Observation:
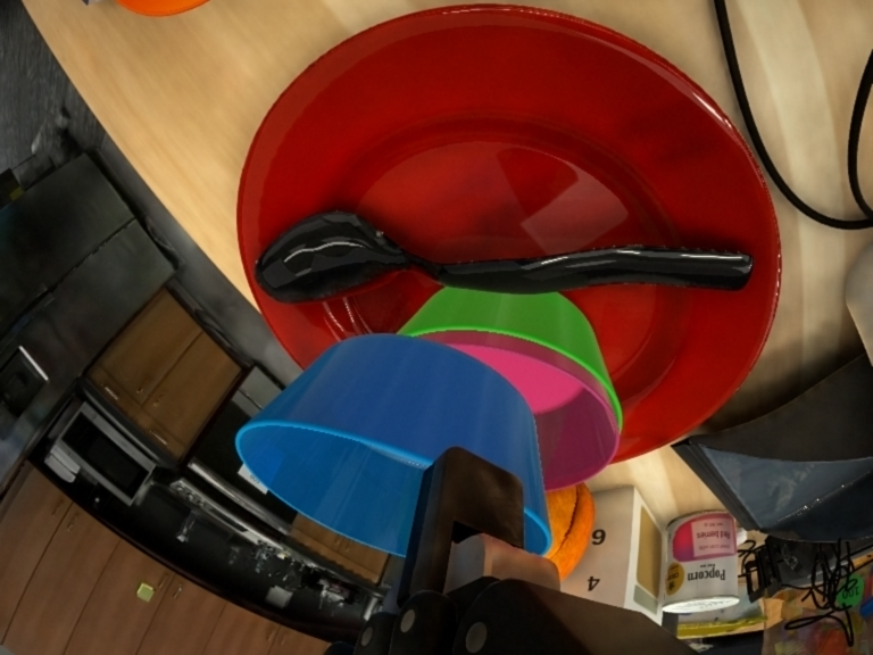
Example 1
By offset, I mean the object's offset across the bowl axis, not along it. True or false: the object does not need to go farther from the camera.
False
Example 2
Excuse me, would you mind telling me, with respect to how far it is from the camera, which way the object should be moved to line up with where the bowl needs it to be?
Farther from the camera
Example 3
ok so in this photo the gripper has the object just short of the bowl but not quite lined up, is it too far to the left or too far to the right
too far to the left
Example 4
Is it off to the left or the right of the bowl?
left
